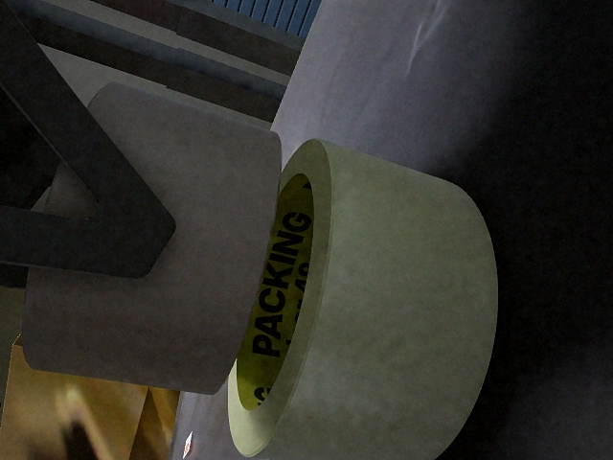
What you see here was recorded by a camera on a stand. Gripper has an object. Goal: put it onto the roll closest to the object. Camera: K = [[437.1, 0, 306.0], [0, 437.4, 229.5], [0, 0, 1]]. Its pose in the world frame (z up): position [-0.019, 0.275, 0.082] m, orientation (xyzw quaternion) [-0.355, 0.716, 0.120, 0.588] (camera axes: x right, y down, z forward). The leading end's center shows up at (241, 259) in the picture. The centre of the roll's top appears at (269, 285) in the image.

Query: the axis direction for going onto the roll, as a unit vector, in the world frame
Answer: [0.00, 0.00, -1.00]
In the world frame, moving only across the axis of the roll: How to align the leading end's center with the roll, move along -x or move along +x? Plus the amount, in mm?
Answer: -x, 6 mm
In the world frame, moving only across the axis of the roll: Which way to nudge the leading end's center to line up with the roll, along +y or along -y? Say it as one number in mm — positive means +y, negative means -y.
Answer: 3
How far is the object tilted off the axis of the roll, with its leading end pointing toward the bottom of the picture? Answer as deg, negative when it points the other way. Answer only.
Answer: -0.1
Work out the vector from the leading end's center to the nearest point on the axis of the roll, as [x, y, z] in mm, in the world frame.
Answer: [-6.0, 3.2, 0.0]
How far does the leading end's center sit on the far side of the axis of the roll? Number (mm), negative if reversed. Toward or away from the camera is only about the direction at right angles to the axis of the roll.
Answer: 2
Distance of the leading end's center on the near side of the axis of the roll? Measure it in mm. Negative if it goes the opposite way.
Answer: -2
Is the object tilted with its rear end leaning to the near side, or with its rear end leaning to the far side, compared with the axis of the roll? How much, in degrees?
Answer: far side, 0.9 degrees
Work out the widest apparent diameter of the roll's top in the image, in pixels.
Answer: 326 px
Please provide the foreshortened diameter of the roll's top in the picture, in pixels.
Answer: 79 px
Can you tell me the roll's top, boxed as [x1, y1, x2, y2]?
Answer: [227, 137, 332, 456]
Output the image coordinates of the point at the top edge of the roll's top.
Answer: (303, 141)
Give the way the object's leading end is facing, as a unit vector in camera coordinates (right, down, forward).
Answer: [0.93, 0.24, 0.27]
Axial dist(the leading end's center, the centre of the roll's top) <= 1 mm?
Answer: no
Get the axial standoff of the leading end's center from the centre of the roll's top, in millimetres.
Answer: 11 mm
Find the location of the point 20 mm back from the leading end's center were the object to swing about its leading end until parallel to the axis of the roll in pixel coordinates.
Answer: (179, 244)
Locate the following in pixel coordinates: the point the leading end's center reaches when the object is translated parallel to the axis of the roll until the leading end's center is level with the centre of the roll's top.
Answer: (272, 266)
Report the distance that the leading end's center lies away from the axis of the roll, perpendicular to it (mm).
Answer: 7 mm
